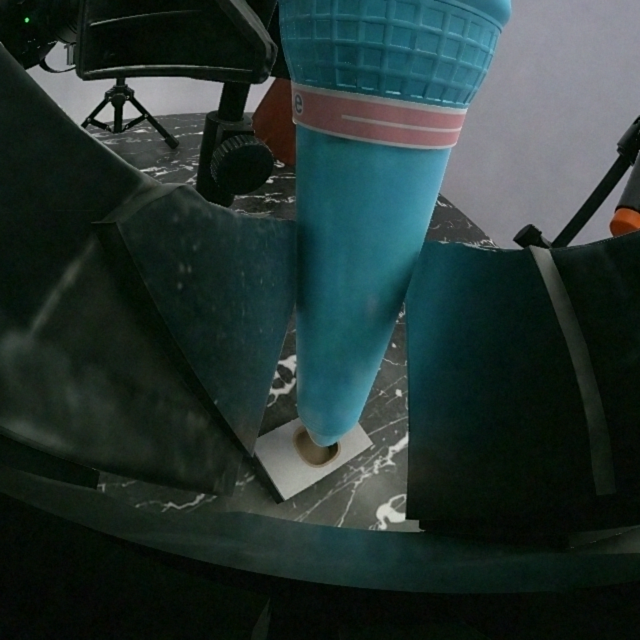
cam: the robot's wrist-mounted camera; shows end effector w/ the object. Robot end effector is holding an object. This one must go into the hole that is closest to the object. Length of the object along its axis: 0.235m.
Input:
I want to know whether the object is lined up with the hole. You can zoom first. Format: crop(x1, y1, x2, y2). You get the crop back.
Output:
crop(230, 310, 410, 490)
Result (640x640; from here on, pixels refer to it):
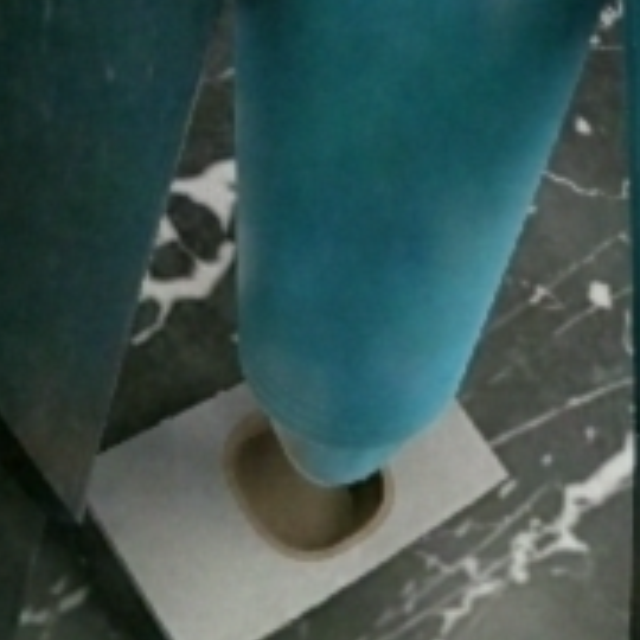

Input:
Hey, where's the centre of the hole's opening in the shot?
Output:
[310, 474]

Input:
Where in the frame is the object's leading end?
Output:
[333, 443]

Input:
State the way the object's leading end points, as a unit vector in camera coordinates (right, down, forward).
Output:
[-0.06, 0.67, 0.74]

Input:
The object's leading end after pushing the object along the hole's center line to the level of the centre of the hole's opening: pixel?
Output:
[314, 460]

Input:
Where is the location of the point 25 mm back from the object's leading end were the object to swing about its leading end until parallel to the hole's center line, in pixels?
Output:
[389, 392]

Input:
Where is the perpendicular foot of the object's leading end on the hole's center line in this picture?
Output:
[328, 458]

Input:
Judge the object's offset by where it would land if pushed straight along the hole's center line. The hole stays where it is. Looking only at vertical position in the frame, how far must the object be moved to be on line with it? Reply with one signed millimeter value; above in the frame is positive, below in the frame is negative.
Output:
-2.8 mm

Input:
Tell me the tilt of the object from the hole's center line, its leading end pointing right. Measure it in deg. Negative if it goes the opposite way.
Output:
15

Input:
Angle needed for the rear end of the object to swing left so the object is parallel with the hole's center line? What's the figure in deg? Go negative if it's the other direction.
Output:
-15

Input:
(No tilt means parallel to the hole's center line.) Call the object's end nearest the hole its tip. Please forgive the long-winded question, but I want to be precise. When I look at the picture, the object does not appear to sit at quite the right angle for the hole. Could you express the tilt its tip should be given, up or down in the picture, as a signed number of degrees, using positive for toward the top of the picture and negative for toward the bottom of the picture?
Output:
+3°

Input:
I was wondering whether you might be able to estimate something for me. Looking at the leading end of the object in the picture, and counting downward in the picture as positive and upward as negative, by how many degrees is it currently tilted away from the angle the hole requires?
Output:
+3°

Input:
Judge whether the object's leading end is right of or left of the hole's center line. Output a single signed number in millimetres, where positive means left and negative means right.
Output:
-0.9

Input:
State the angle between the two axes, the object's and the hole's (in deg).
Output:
16

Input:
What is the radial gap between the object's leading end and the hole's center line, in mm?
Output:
2.9
